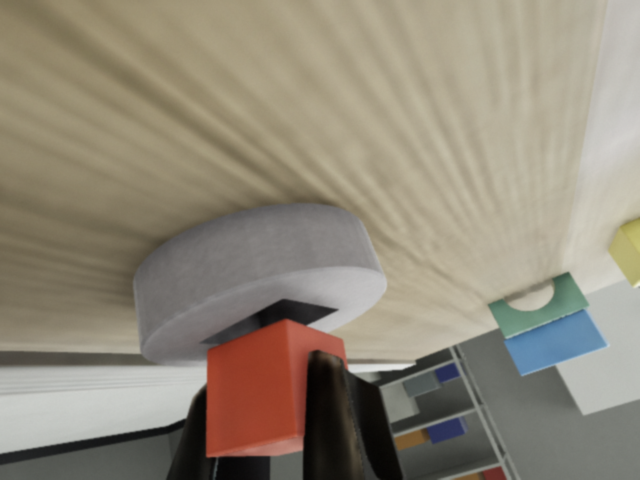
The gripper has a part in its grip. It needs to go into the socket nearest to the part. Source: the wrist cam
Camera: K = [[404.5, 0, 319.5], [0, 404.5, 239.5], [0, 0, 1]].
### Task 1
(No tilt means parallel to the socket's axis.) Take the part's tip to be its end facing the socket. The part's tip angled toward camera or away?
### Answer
away

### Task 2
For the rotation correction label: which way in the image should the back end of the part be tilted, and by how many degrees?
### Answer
Right, 9°

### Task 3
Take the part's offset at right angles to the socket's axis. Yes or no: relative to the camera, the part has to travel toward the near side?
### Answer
Yes

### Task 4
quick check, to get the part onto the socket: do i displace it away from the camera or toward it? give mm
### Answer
toward the camera, 2 mm

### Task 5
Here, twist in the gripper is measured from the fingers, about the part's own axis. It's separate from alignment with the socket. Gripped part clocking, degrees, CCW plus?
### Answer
+6°
